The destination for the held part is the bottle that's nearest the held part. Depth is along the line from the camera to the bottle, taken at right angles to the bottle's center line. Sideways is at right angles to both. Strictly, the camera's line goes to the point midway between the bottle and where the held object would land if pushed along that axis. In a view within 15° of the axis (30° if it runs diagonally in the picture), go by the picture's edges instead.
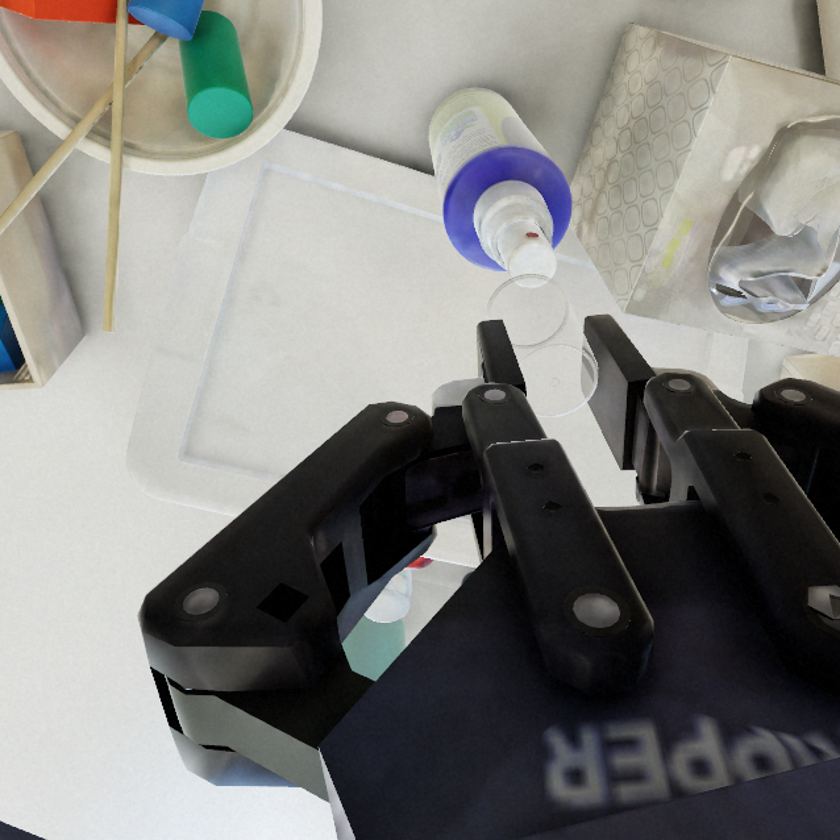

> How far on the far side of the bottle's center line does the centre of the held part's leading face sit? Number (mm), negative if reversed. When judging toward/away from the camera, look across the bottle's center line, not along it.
-3.5
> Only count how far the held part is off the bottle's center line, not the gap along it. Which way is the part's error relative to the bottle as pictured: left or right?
Left
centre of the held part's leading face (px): (527, 311)
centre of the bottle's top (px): (532, 266)
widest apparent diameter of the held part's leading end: 83 px
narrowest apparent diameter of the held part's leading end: 72 px
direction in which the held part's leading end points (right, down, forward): [-0.04, -0.47, 0.88]
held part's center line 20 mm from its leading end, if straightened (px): (541, 347)
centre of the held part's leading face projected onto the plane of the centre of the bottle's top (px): (509, 265)
